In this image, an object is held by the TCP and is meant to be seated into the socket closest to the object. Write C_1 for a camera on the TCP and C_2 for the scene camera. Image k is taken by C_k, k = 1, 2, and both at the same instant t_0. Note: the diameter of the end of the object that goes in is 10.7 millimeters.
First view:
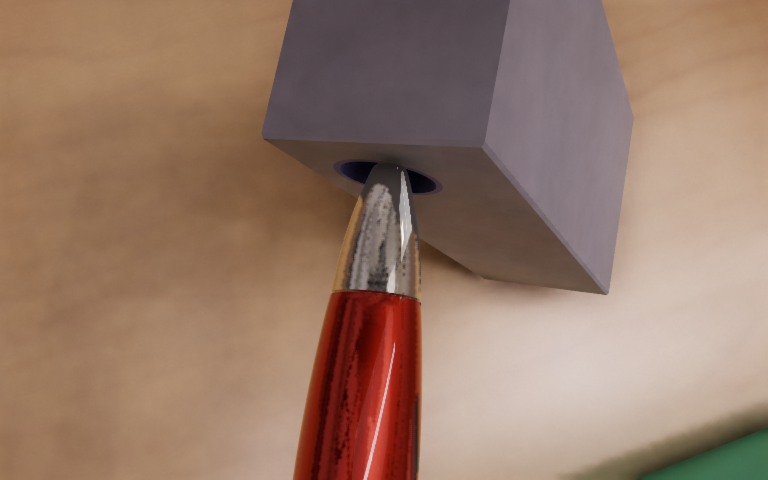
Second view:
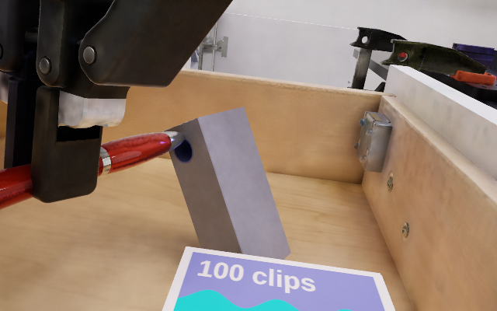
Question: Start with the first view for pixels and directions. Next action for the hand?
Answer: Swing the object's tail end 5.4° to the left and 2.1° away from the viewer, pivoting on its leading end. Shift the object 7.3 mm away from the viewer. Then guide it straight in.
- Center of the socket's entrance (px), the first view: [387, 178]
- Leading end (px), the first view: [390, 166]
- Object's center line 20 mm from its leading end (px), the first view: [372, 342]
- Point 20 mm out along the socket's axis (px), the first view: [355, 337]
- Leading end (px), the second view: [182, 136]
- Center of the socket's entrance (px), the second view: [183, 150]
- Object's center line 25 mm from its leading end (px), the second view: [149, 146]
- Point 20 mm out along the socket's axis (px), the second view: [154, 159]
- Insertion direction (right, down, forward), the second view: [0.56, -0.23, 0.80]
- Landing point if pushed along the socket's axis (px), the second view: [183, 136]
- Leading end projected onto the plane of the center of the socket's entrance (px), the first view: [391, 162]
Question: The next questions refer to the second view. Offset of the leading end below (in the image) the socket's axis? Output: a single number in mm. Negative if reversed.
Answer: -6.5
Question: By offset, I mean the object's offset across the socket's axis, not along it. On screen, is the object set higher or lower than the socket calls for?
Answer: higher
